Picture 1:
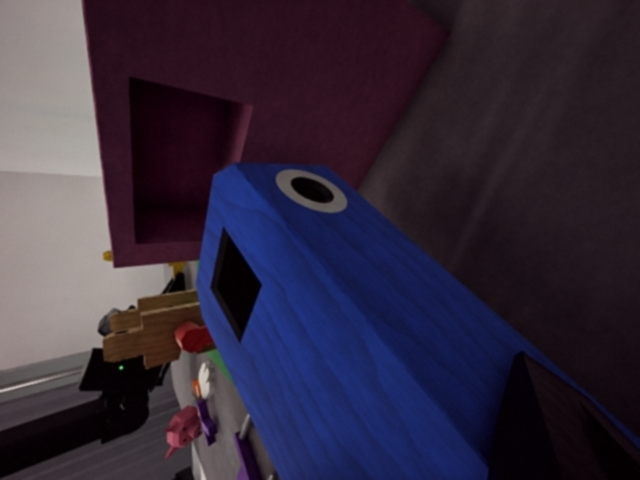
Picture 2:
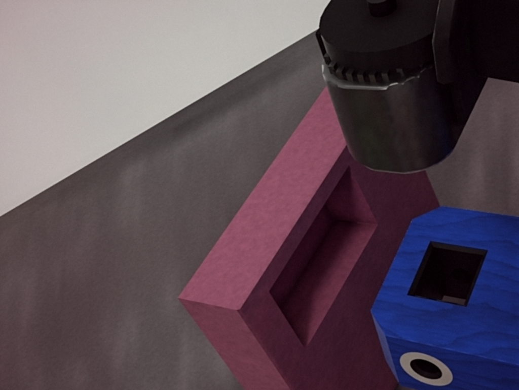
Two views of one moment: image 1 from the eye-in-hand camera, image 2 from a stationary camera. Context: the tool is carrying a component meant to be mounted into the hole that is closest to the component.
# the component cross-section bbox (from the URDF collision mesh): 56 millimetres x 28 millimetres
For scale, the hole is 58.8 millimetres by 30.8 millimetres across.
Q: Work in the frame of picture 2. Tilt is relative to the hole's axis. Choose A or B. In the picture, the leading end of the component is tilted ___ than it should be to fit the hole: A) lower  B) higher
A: B
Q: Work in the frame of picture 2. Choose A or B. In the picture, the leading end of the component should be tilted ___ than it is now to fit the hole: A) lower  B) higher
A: A
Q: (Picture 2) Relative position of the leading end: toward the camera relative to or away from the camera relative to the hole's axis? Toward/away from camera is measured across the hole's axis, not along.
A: away
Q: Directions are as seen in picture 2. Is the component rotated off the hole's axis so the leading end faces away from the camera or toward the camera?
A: toward
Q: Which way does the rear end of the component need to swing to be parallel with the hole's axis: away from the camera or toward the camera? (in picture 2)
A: toward
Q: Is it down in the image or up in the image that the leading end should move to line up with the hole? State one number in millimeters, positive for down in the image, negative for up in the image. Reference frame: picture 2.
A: -7.8
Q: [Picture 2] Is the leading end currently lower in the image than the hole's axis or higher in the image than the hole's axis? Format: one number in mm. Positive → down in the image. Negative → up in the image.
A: 7.8
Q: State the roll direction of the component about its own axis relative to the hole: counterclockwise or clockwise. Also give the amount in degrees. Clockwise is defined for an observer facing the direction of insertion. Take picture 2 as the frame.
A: clockwise, 1 deg
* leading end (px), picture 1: [247, 230]
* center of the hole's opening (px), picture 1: [188, 182]
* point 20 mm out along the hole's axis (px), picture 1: [200, 223]
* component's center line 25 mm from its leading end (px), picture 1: [289, 288]
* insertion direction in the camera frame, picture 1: [-0.43, -0.73, 0.53]
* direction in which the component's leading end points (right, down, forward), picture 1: [-0.59, -0.65, 0.48]
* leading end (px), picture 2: [399, 289]
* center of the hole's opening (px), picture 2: [327, 255]
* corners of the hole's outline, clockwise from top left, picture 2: [349, 165], [378, 224], [305, 349], [268, 291]
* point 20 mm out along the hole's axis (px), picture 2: [376, 262]
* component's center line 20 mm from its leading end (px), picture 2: [456, 300]
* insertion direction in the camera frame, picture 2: [-0.77, -0.07, 0.64]
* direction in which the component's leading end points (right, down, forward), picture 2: [-0.86, -0.13, 0.49]
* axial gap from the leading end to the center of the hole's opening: 23.6 mm
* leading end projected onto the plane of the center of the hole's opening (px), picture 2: [341, 280]
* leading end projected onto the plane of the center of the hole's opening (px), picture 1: [228, 184]
